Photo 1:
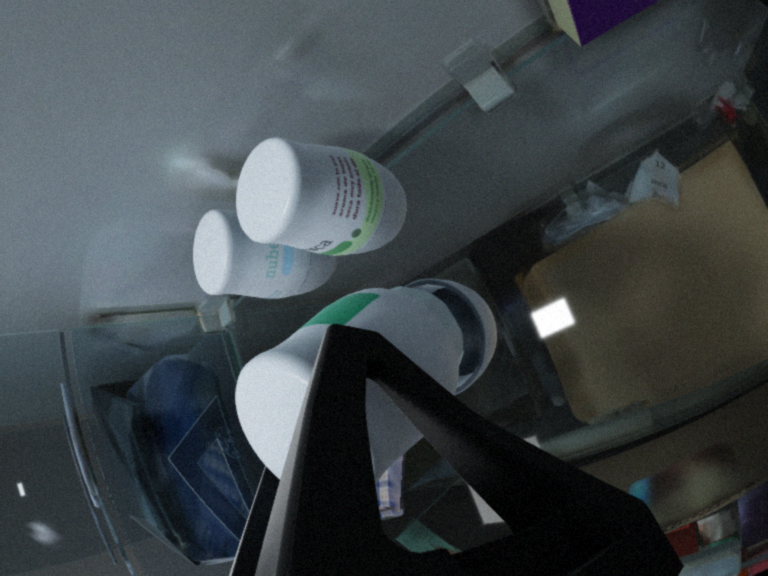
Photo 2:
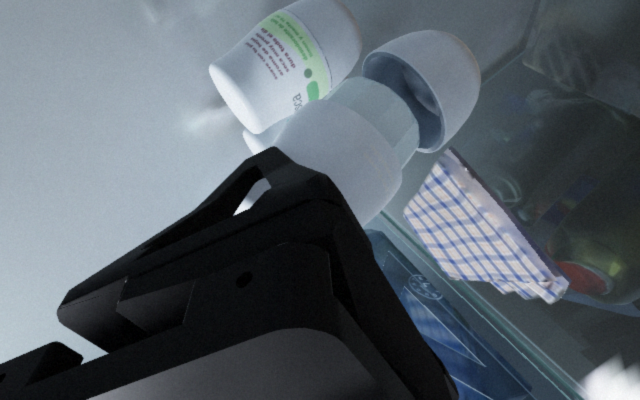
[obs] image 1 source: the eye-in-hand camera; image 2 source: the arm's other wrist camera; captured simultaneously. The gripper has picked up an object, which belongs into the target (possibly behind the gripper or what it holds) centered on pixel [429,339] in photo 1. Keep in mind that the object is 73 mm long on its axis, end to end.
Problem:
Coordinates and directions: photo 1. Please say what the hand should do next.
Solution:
Swing the object's rear end 13° toward the top of the picture and 5° further from the camera, pivoting on its leading end. Shift the object 2.3 mm toward the bottom of the picture and 1.4 mm nearer to the camera. Then slide it straight in.
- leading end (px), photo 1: (409, 340)
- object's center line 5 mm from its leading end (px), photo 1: (404, 345)
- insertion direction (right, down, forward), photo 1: [0.60, -0.04, 0.80]
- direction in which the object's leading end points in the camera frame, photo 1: [0.46, -0.23, 0.86]
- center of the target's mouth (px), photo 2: (400, 105)
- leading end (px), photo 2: (375, 120)
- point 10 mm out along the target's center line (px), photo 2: (384, 117)
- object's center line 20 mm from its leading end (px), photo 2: (349, 149)
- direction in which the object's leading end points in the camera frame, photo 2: [0.62, -0.71, 0.34]
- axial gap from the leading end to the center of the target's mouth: 13.0 mm
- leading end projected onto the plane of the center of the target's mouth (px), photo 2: (396, 104)
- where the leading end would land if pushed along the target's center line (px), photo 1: (425, 335)
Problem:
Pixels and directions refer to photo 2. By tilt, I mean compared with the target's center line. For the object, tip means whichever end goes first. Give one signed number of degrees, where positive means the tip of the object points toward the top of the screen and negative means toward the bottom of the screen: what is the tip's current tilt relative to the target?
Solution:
10
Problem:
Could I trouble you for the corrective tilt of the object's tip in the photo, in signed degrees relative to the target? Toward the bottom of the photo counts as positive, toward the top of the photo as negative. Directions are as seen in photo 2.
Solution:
+10°
